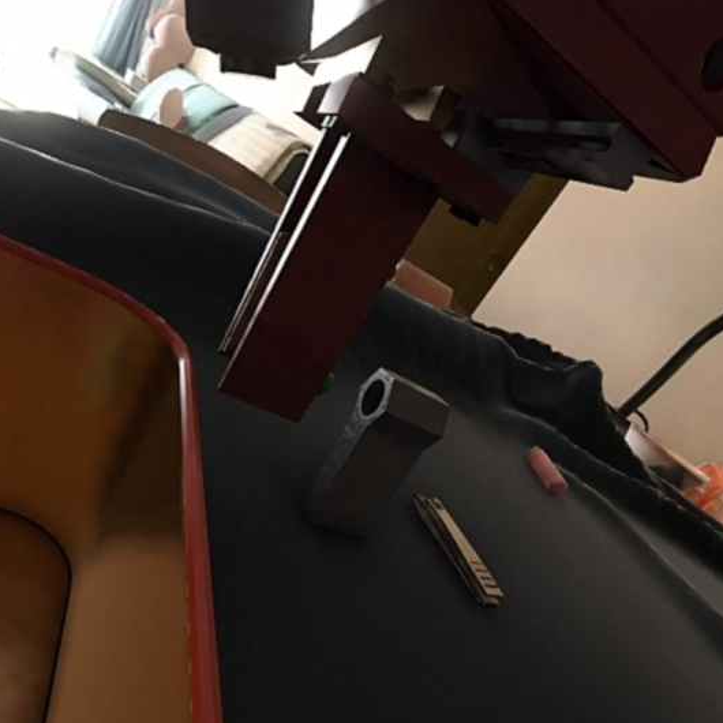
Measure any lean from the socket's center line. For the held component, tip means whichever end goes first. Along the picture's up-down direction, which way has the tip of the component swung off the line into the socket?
Upward
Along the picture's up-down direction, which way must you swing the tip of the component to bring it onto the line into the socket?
Downward
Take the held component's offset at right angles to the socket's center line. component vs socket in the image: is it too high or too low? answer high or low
low
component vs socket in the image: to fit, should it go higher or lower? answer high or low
high
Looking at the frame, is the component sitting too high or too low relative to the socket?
Too low
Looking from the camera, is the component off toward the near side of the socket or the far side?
Far side
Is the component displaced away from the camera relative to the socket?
Yes
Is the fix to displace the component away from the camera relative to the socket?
No
